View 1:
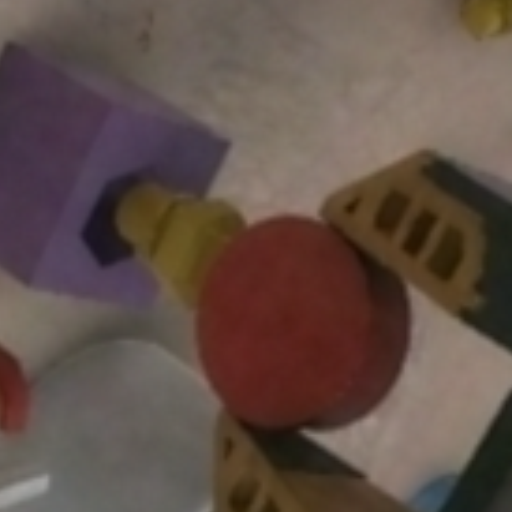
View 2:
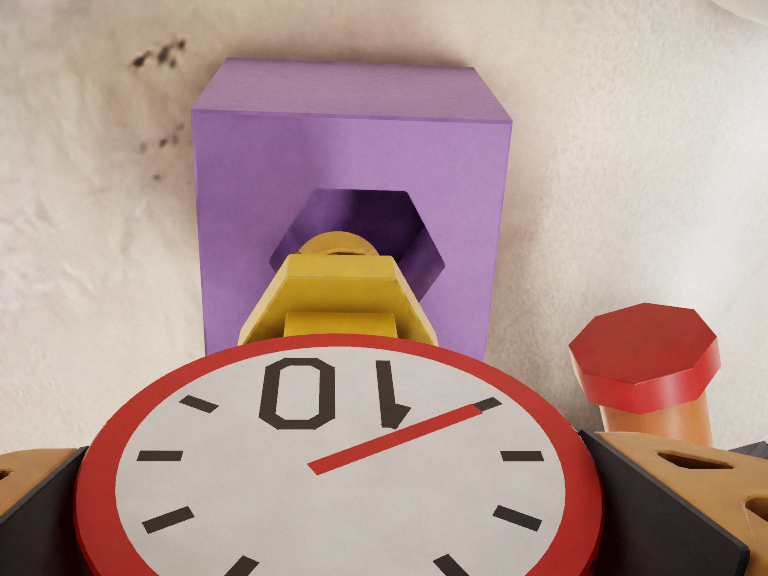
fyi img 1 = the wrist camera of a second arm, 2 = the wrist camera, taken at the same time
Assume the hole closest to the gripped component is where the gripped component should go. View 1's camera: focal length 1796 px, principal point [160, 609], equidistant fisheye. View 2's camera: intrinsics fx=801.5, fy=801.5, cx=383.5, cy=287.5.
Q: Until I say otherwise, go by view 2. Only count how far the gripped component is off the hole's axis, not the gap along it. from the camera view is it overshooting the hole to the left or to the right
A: to the left
